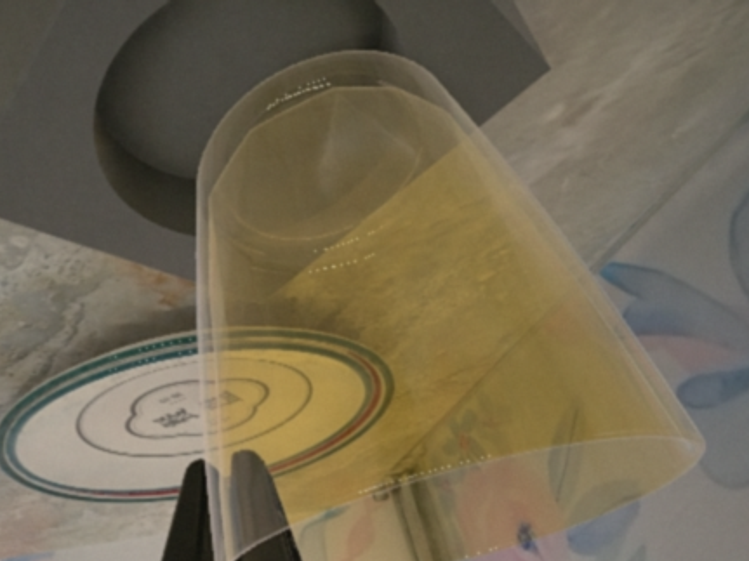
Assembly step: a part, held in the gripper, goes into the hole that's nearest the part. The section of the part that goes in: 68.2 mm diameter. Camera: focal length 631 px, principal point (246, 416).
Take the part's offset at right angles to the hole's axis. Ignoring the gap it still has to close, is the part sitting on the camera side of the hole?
No

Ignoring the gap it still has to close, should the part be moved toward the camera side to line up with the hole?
Yes

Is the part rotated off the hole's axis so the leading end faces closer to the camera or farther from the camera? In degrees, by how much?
farther, 1°

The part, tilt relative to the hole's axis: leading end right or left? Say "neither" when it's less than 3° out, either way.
neither

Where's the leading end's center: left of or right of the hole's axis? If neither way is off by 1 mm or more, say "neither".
right

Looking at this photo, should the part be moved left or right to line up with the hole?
It should be moved left.
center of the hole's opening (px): (253, 133)
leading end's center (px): (322, 167)
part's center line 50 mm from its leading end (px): (381, 342)
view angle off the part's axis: 47°
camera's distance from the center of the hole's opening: 15.3 cm
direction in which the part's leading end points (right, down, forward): [-0.20, -0.89, 0.41]
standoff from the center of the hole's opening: 1 mm
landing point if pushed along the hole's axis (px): (321, 163)
